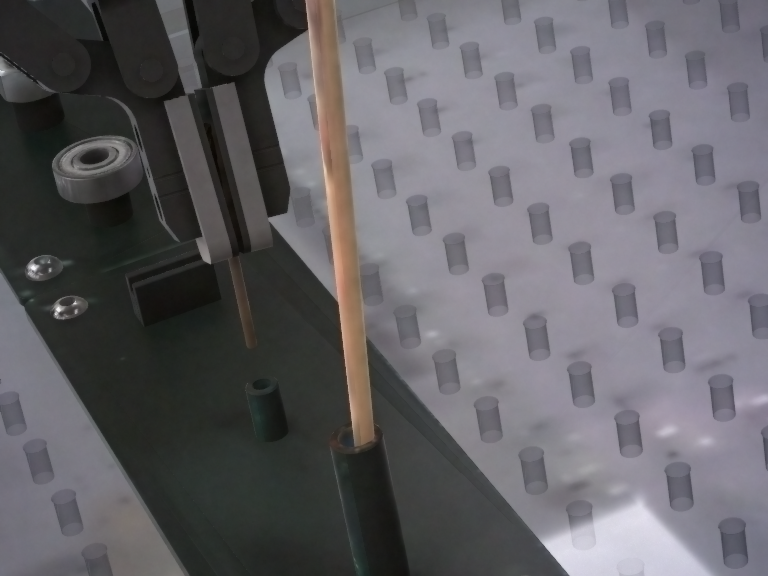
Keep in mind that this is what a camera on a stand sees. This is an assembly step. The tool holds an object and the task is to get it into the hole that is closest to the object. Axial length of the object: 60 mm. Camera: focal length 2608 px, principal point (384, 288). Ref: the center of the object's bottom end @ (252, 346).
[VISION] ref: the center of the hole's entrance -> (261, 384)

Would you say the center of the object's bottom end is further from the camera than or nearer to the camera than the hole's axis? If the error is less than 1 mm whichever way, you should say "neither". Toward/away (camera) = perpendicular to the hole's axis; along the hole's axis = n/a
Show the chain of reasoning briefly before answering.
Bottom at (252, 346), hole at (261, 384)
Gap along the axis ≈ 9.8 mm
Pushed straight in, it lands at (259, 380)
Its miss has a component of 3.8 px further from the camera
Scale that way ≈ 2.31 px/mm
Offset = 3.8 / 2.31 = 1.6 mm
=> further
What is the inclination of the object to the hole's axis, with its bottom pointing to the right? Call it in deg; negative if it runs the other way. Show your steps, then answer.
Bottom at (252, 346)
50 mm back along its center line: (213, 161)
If it were straight, that would be at (211, 161)
The difference has a component of 1.8 px to the right
At about 4.48 px/mm, that's 1.8 / 4.48 = 0.4 mm
Its top leans asin(0.4 / 50) = 0° that way
=> 0
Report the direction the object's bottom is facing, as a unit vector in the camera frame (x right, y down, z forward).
[0.15, 0.84, 0.53]
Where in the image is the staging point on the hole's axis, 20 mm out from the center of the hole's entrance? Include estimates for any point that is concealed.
(245, 313)
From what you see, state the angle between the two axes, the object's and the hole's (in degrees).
1 degree
